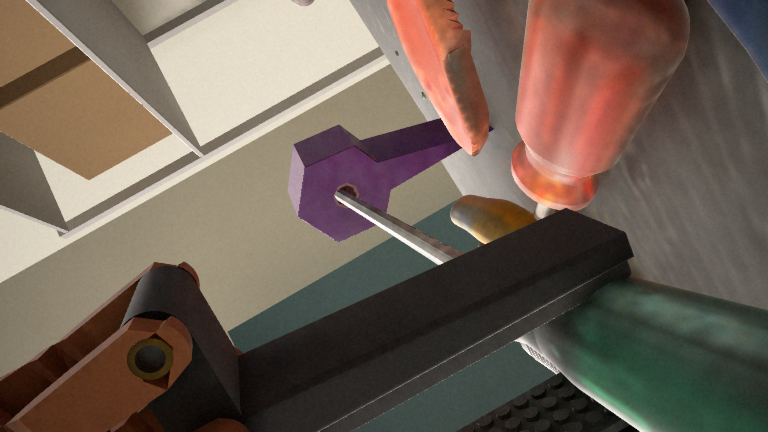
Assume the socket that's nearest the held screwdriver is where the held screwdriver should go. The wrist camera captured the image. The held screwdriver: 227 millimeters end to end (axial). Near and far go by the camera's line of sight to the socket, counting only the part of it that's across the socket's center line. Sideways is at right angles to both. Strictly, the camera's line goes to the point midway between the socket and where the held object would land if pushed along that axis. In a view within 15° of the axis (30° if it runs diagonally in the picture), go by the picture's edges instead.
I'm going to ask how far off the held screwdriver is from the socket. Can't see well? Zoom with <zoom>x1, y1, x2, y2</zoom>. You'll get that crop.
<zoom>290, 150, 400, 260</zoom>
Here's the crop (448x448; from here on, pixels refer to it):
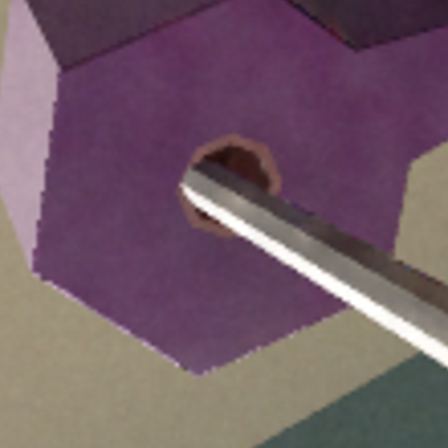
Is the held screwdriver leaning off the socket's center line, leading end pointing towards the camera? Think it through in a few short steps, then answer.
Leading end at (204, 183)
50 mm back along its center line: (365, 258)
If it were straight, that would be at (326, 396)
The difference has a component of 89.3 px towards the camera
At about 10.06 px/mm, that's 89.3 / 10.06 = 8.9 mm
Its rear end leans asin(8.9 / 50) = 10° that way, so its leading end points away from the camera
Answer: No
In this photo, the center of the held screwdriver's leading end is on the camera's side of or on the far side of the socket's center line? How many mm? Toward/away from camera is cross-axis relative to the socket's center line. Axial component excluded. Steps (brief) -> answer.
Leading end at (204, 183), socket at (230, 186)
Gap along the axis ≈ 12.1 mm
Pushed straight in, it lands at (180, 141)
Its miss has a component of 63.9 px towards the camera
Scale that way ≈ 8.41 px/mm
Offset = 63.9 / 8.41 = 7.6 mm
Answer: Camera's side, 7.6 mm
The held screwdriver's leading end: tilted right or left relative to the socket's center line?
Left
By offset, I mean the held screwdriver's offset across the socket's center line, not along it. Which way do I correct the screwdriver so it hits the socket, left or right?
right
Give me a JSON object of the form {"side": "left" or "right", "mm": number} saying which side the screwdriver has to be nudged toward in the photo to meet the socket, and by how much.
{"side": "right", "mm": 2.2}
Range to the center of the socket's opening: 29.2 cm
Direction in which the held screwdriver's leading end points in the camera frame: [-0.34, -0.16, 0.93]
